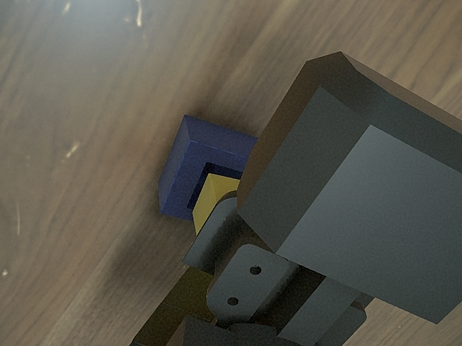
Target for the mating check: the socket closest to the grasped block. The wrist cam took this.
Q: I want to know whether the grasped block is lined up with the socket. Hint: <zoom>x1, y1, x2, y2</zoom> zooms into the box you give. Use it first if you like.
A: <zoom>140, 140, 260, 260</zoom>
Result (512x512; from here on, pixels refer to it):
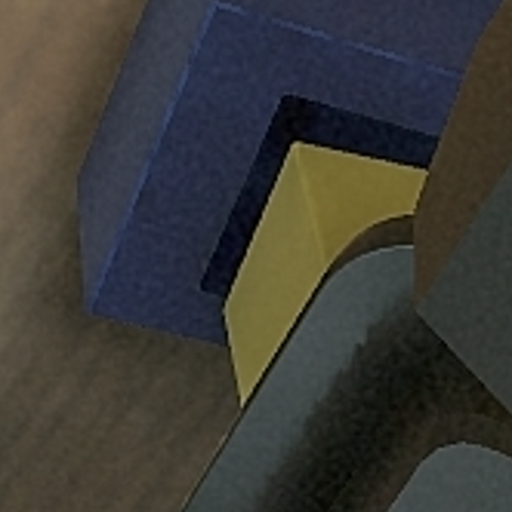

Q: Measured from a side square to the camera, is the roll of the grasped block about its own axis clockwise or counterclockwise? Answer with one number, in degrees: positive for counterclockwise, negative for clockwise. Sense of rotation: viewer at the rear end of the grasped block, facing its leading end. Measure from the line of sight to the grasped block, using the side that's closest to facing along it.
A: -34

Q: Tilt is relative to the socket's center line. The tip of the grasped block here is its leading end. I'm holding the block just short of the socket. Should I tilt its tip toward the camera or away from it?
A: Away from the camera.

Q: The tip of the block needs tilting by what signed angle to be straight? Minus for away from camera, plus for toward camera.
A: -4°

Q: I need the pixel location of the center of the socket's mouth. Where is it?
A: (350, 223)

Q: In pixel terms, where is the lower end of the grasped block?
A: (355, 246)

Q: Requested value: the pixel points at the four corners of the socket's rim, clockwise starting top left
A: (283, 92), (505, 156), (412, 343), (197, 290)

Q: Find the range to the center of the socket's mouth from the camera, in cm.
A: 22.6 cm

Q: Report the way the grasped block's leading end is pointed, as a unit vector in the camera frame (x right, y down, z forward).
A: [-0.19, -0.55, 0.82]

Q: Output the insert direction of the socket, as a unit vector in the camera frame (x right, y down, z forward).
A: [-0.17, -0.50, 0.85]

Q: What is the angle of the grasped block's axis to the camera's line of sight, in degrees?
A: 38°

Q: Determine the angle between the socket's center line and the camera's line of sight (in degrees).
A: 34°

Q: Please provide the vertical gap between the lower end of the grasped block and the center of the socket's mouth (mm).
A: 4.7 mm

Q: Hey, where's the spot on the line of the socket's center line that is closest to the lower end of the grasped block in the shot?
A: (356, 245)

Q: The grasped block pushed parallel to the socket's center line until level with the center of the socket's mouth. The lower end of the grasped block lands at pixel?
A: (349, 224)

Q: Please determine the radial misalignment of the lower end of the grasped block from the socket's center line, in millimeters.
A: 0.2 mm
